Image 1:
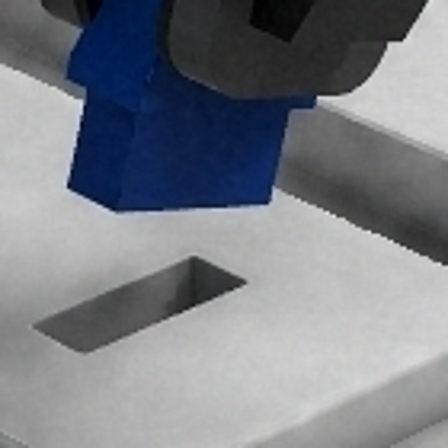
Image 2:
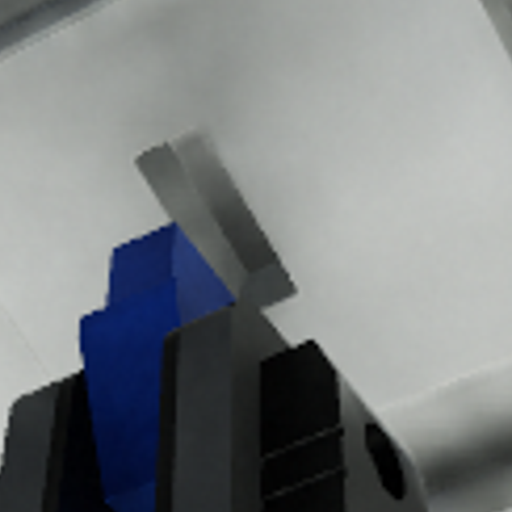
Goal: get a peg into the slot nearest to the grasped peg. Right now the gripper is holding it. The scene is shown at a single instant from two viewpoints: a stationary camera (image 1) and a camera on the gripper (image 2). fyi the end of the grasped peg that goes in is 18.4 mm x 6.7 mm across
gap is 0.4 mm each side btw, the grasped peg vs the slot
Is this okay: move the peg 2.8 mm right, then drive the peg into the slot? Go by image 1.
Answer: Not yet. That move goes the wrong way. Tilt the peg's back end 12.9° left and 10.2° closer to the camera, pivoting on its leading end. Shift the peg 2.8 mm left. Then push it straight in.
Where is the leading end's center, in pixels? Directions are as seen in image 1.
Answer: [169, 196]
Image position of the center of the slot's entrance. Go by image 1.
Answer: [139, 302]
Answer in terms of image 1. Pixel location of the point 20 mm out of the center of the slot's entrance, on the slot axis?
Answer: [134, 96]
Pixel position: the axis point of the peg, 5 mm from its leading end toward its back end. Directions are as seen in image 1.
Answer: [180, 142]
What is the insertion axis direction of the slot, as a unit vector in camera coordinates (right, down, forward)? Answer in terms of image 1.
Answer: [0.01, 0.91, 0.41]
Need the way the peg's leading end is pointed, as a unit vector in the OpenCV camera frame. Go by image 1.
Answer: [-0.21, 0.95, 0.23]
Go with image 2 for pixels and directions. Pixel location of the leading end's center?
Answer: [196, 301]
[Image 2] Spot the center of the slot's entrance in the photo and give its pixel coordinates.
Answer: [216, 226]
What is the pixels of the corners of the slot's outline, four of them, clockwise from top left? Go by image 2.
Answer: [131, 158], [199, 125], [299, 293], [232, 322]
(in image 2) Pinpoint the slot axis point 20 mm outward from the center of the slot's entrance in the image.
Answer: [178, 325]
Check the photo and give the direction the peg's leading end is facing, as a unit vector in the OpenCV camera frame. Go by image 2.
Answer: [0.03, -0.67, 0.74]
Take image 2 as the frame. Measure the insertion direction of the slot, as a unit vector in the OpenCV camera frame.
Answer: [0.16, -0.45, 0.88]
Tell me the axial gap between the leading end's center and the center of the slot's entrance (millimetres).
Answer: 10.2 mm
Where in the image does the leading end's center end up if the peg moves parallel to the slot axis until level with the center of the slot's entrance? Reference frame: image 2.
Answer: [214, 252]
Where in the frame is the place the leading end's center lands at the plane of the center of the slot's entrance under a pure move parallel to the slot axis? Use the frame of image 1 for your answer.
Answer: [171, 300]
